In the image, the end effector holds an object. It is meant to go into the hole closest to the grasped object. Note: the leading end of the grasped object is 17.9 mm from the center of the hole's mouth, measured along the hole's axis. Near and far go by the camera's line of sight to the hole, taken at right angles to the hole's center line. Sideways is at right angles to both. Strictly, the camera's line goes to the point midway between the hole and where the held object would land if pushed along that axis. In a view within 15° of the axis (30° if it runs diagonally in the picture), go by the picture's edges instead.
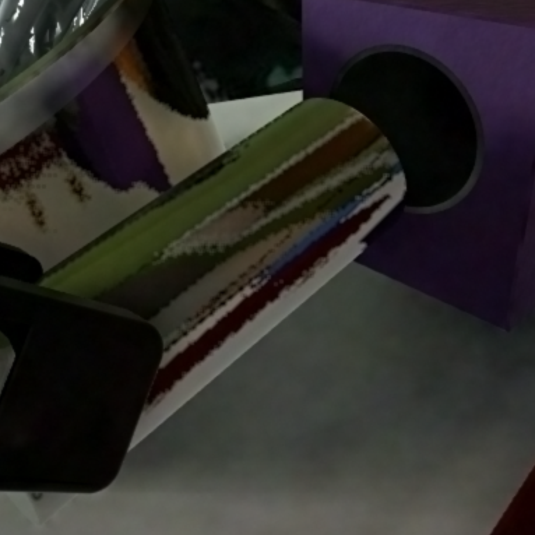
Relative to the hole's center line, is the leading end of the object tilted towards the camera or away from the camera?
towards
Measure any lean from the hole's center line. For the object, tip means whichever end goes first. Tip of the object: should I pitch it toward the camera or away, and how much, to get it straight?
Away, 5°
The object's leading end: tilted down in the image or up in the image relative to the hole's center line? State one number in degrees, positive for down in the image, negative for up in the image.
-6
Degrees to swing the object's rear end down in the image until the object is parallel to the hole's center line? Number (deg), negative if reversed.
-6
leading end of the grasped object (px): (341,166)
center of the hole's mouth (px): (399,131)
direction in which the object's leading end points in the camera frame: [0.75, -0.50, 0.45]
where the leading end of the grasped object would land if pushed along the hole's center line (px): (398,133)
